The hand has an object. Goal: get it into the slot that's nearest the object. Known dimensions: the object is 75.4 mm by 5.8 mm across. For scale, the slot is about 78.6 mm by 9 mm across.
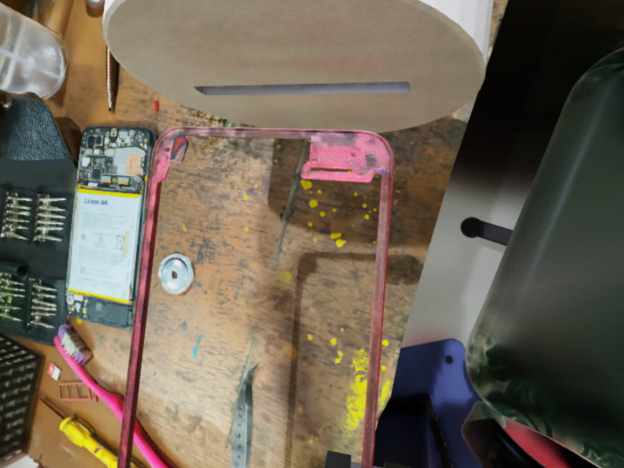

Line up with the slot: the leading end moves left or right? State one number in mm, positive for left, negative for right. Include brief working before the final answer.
Leading end at (269, 129), slot at (293, 89)
Gap along the axis ≈ 19.2 mm
Pushed straight in, it lands at (276, 67)
Its miss has a component of 19.2 px left
Scale that way ≈ 3.03 px/mm
Offset = 19.2 / 3.03 = 6.3 mm
So: -6.3
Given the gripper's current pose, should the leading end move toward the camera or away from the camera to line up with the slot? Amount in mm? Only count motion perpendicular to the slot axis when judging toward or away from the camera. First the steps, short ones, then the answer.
Leading end at (269, 129), slot at (293, 89)
Gap along the axis ≈ 19.2 mm
Pushed straight in, it lands at (276, 67)
Its miss has a component of 19.1 px toward the camera
Scale that way ≈ 1.2 px/mm
Offset = 19.1 / 1.2 = 15.9 mm
So: 15.9 mm away
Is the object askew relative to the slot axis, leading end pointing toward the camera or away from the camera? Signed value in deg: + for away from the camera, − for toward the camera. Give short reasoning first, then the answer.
If it were straight, the object would be seen about 76° from end-on
It's seen about 72° from end-on
Its rear end leans 76 - 72 = 4° toward the camera, so its leading end points away from the camera
So: 4
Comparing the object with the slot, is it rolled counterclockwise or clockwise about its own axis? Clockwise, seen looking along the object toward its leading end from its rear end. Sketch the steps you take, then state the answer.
Across its leading end, its midline runs from (170, 127) to (380, 132)
Matched to the slot, that would run from (178, 132) to (380, 126)
So it's rolled about 8° clockwise
So: clockwise
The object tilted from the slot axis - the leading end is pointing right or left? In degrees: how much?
1° left
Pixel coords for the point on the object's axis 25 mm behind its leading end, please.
(262, 210)
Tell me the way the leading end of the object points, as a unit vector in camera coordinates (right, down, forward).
[0.09, -0.99, 0.06]
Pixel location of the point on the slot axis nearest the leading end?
(287, 143)
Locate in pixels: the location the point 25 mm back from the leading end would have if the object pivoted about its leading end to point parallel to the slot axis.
(260, 210)
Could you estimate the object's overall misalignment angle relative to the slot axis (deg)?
4
